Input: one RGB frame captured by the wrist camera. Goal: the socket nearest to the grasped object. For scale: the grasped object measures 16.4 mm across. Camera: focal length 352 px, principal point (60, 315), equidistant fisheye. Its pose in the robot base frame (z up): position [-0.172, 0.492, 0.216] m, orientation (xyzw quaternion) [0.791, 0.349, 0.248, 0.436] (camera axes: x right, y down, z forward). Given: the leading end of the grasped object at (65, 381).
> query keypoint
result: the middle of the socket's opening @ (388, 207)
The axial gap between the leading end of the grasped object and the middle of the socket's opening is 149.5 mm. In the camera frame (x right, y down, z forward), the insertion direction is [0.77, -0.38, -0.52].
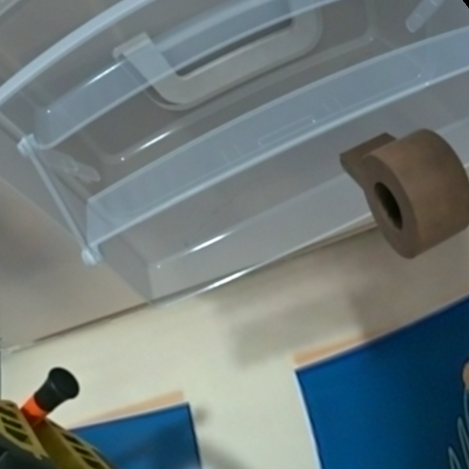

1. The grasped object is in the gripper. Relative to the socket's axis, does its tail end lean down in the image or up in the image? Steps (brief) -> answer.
Leading end at (65, 381)
30 mm back along its center line: (29, 414)
If it were straight, that would be at (17, 397)
The difference has a component of 20.3 px down in the image
At about 2.06 px/mm, that's 20.3 / 2.06 = 9.9 mm
Its tail end leans asin(9.9 / 30) = 19° that way, so its leading end points up in the image
Answer: Down
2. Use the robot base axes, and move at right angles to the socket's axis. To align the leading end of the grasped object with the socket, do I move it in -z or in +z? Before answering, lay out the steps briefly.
Move down in the image ≈ -11.6 mm, along [0.44, 0.00, 0.90]
Move away from the camera ≈ 11.7 mm, along [0.90, 0.00, -0.44]
z: -11.6 × 0.9 + 11.7 × -0.44 = -15.6 mm
Answer: -z
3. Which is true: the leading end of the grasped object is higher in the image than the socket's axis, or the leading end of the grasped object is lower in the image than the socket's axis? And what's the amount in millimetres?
Lower, 11.6 mm
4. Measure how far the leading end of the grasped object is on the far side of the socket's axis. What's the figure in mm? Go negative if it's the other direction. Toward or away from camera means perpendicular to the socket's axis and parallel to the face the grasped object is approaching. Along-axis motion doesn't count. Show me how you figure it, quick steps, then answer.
Leading end at (65, 381), socket at (388, 207)
Gap along the axis ≈ 149.5 mm
Pushed straight in, it lands at (412, 231)
Its miss has a component of 12.2 px toward the camera
Scale that way ≈ 1.05 px/mm
Offset = 12.2 / 1.05 = 11.6 mm
Answer: -11.6
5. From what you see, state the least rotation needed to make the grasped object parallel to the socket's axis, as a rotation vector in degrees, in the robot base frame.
[16, 0, -12]
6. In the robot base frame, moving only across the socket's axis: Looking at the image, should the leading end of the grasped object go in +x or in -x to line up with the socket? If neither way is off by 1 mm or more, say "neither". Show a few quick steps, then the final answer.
Move down in the image ≈ -11.6 mm, along [0.44, 0.00, 0.90]
Move away from the camera ≈ 11.7 mm, along [0.90, 0.00, -0.44]
x: -11.6 × 0.44 + 11.7 × 0.9 = 5.4 mm
Answer: +x
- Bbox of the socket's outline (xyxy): [374, 181, 402, 232]
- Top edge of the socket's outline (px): (375, 182)
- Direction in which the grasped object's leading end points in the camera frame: [0.57, -0.65, -0.50]
